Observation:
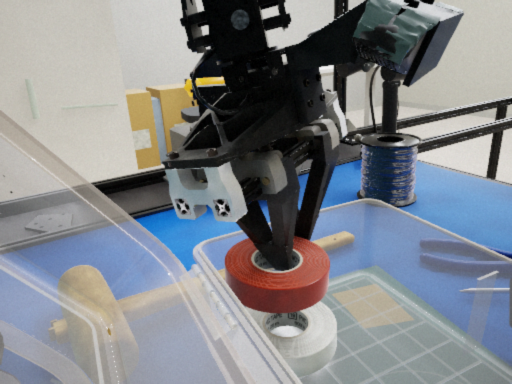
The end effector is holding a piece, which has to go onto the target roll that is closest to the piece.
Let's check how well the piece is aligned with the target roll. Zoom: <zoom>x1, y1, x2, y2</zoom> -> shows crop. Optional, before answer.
<zoom>180, 180, 380, 380</zoom>
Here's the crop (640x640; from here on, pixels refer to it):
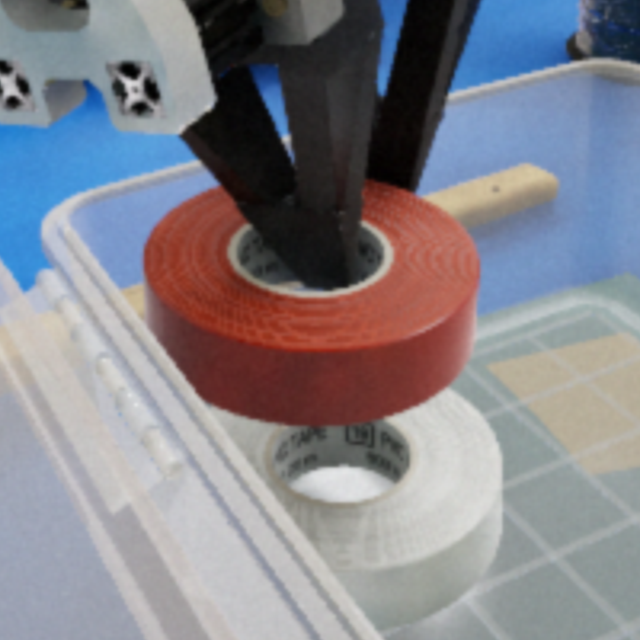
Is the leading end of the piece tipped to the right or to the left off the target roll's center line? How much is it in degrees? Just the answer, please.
left, 3°
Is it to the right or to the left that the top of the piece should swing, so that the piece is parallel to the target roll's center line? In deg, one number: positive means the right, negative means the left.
-3
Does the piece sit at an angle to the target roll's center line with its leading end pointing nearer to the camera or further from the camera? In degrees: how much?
further, 1°
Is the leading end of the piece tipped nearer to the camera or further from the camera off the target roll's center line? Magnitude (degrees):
further, 1°
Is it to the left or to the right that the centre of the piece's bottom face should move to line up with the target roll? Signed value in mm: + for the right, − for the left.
6.0
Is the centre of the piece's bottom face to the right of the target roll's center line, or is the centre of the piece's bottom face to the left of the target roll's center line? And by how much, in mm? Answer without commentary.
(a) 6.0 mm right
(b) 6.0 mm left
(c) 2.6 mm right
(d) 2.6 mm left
b
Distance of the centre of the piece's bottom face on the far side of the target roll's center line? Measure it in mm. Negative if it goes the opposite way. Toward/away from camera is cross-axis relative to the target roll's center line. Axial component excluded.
0.7
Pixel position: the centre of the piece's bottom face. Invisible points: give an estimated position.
[309, 321]
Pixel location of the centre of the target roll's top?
[341, 453]
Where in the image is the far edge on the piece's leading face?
[307, 236]
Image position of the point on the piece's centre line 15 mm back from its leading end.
[310, 262]
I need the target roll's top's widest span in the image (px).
320 px
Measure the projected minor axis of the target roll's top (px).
212 px
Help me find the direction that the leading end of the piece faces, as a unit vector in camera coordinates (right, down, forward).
[0.01, 0.93, 0.37]
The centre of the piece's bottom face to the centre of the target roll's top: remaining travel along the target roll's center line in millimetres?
35.5 mm
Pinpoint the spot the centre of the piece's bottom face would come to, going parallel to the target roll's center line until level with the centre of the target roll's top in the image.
[314, 452]
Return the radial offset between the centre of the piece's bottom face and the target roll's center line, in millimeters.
6.1 mm
